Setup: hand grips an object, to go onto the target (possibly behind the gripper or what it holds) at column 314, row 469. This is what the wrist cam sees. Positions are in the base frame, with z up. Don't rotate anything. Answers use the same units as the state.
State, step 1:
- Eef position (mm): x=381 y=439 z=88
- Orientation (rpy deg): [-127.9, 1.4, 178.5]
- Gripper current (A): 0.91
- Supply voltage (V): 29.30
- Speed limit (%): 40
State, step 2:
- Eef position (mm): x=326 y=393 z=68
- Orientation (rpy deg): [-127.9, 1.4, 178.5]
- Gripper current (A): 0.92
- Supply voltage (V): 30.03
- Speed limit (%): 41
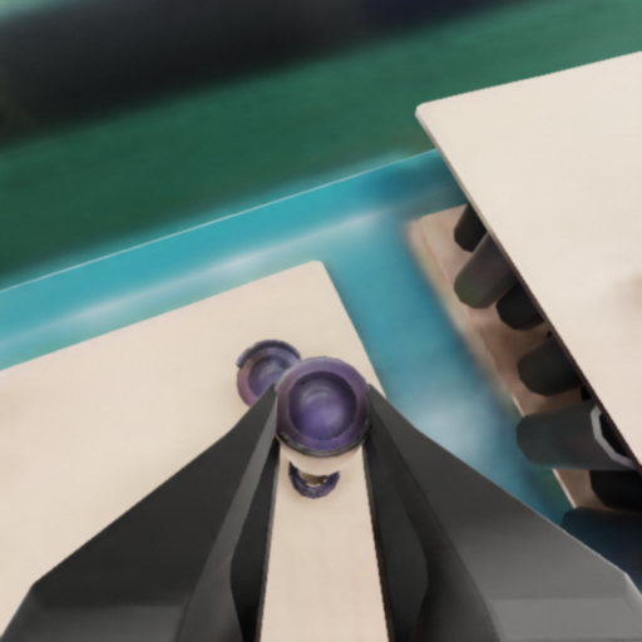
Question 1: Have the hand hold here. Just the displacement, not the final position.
x=0 y=0 z=0
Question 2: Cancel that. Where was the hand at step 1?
x=381 y=439 z=88
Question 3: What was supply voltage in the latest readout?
30.03 V
